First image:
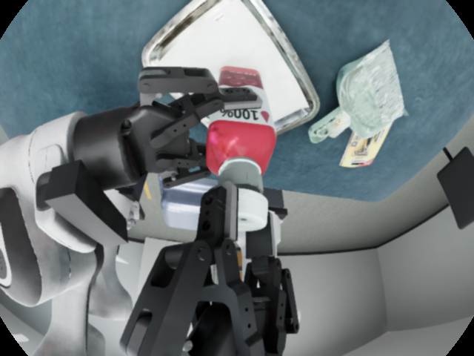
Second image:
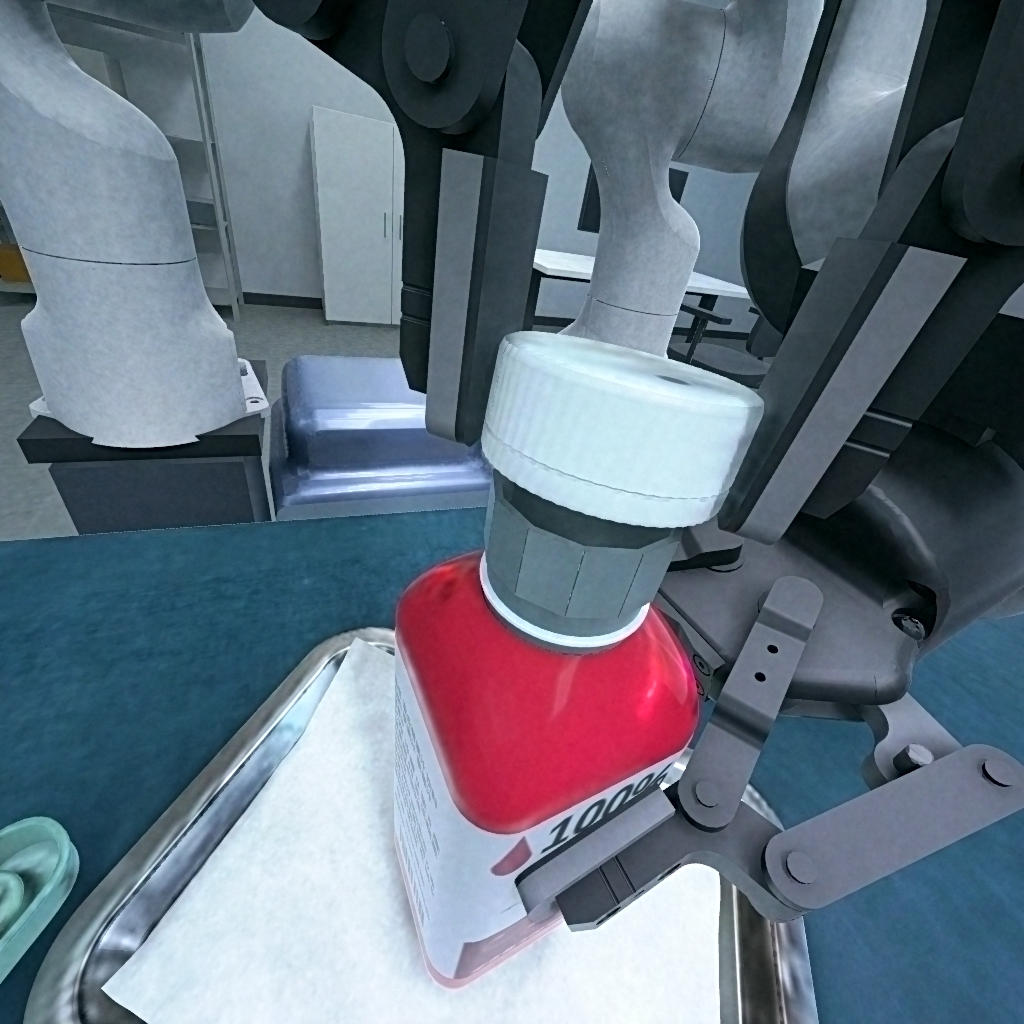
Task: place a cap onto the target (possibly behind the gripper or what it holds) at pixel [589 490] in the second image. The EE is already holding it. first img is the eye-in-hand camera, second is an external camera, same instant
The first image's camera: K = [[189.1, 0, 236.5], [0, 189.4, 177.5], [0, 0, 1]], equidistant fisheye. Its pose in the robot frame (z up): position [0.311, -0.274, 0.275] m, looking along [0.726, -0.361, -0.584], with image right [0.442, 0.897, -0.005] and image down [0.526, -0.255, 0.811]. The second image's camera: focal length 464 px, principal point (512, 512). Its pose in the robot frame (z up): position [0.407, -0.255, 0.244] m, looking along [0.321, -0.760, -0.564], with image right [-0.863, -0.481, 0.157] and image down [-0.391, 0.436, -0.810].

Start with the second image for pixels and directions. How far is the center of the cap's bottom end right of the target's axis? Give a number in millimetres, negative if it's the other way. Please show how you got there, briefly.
Leading end at (598, 466), target at (589, 490)
Gap along the axis ≈ 5.2 mm
Pushed straight on, it lands at (590, 491)
Its miss has a component of 1.0 px right
Scale that way ≈ 5.68 px/mm
Offset = 1.0 / 5.68 = 0.2 mm
=> 0.2

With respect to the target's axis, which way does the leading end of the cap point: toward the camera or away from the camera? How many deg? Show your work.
Leading end at (598, 466)
10 mm back along its center line: (615, 409)
If it were straight, that would be at (614, 411)
The difference has a component of 2.9 px away from the camera
At about 2.18 px/mm, that's 2.9 / 2.18 = 1.3 mm
Its back end leans asin(1.3 / 10) = 7° that way, so its leading end points toward the camera
=> Toward, 7°
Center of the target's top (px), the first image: (240, 195)
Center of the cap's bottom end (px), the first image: (240, 201)
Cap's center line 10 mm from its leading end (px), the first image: (239, 213)
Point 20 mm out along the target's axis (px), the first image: (240, 219)
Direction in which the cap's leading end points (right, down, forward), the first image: [0.11, -0.85, 0.52]
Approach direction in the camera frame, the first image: [0.00, -0.81, 0.58]
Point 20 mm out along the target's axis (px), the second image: (622, 381)
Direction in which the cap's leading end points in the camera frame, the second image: [-0.20, 0.87, 0.45]
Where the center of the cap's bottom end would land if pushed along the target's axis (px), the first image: (240, 195)

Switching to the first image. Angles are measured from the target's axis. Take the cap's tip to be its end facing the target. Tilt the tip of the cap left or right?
Left

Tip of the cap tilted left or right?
Right
